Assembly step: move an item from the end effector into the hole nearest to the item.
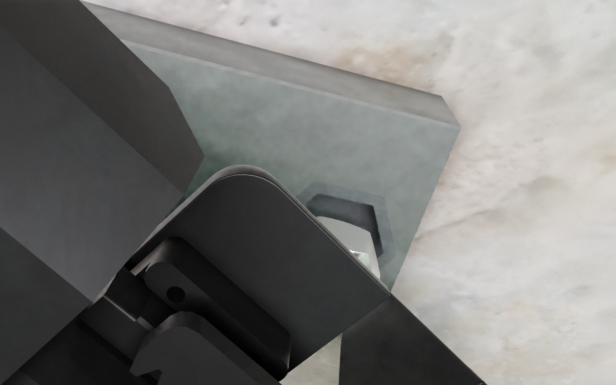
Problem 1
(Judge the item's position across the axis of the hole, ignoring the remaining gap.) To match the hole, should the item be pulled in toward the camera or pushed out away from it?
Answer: Pushed out
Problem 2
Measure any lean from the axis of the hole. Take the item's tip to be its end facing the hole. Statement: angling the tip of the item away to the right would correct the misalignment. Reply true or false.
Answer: false
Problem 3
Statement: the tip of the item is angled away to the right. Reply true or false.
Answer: true
